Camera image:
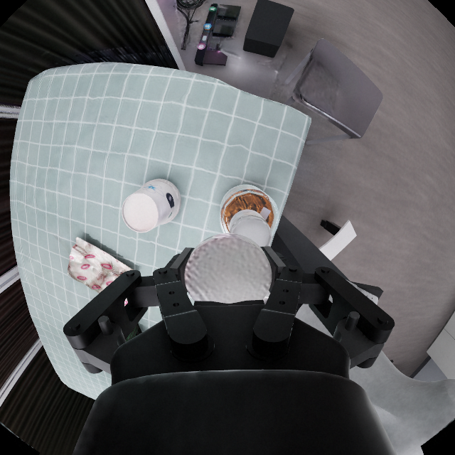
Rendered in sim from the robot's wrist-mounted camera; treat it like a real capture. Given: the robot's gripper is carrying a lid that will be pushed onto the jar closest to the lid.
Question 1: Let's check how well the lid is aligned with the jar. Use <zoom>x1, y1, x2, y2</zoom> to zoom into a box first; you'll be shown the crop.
<zoom>130, 140, 300, 310</zoom>
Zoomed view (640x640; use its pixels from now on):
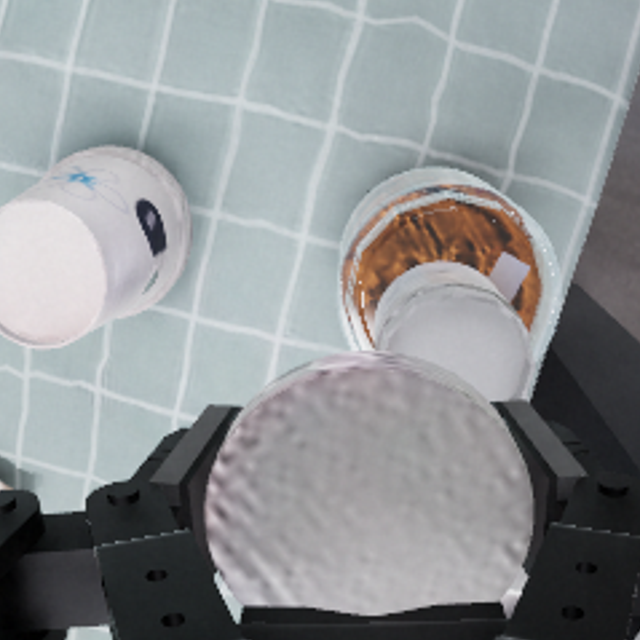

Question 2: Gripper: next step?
Tilt the lid's tail end 5° farther from the camera, pivoting on its leading end. Move the lid 25.2 mm right and 20.1 mm farther from the camera. Then push it straight on.
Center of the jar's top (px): (456, 370)
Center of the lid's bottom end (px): (368, 500)
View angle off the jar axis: 22°
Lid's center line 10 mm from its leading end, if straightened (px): (370, 530)
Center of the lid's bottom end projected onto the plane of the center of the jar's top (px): (360, 326)
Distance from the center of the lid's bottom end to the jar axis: 32.3 mm
